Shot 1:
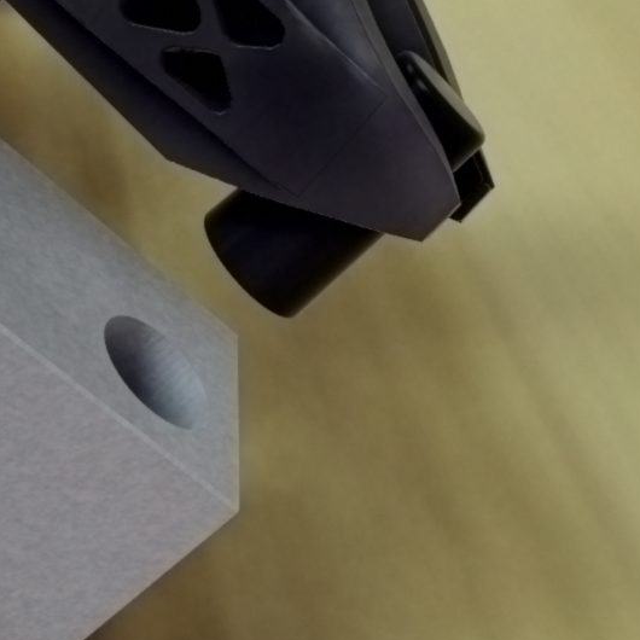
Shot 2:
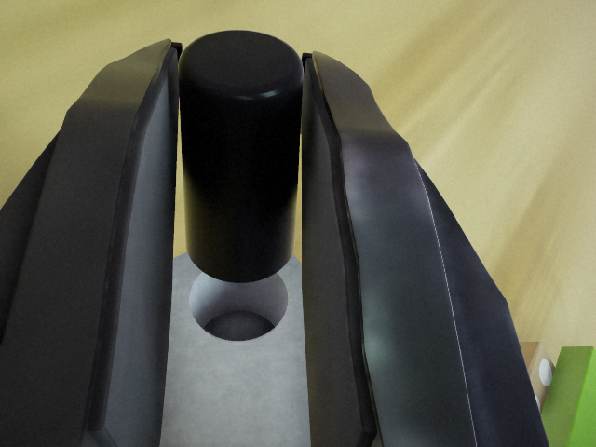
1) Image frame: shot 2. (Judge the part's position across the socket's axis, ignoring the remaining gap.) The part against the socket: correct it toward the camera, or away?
away
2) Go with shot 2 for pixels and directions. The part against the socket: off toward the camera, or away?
toward the camera
